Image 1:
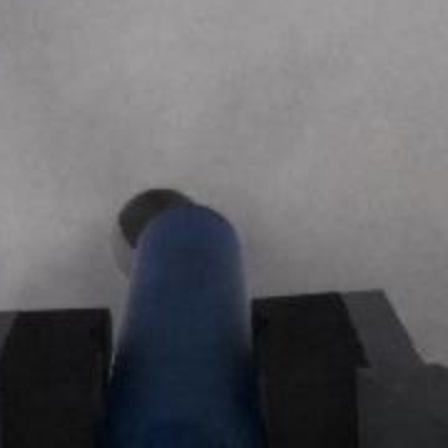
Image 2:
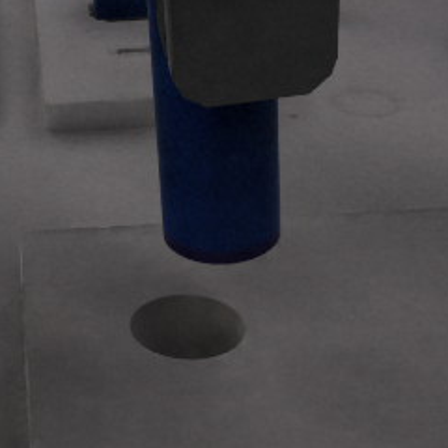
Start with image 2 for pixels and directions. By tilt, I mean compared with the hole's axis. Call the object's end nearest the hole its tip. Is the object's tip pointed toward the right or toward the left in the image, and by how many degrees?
Toward the right, 4°

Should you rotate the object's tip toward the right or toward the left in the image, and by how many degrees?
Toward the left, 4°

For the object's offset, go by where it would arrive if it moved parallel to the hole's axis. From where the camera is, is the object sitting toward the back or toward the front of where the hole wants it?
front

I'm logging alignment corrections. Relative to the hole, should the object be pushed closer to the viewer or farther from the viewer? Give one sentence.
It should be pushed farther from the viewer.

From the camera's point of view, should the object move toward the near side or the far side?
Toward the far side.

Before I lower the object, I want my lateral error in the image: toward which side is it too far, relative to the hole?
The right.

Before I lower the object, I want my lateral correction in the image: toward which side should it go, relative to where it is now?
The left.

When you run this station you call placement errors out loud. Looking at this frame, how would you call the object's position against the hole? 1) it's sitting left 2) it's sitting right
2
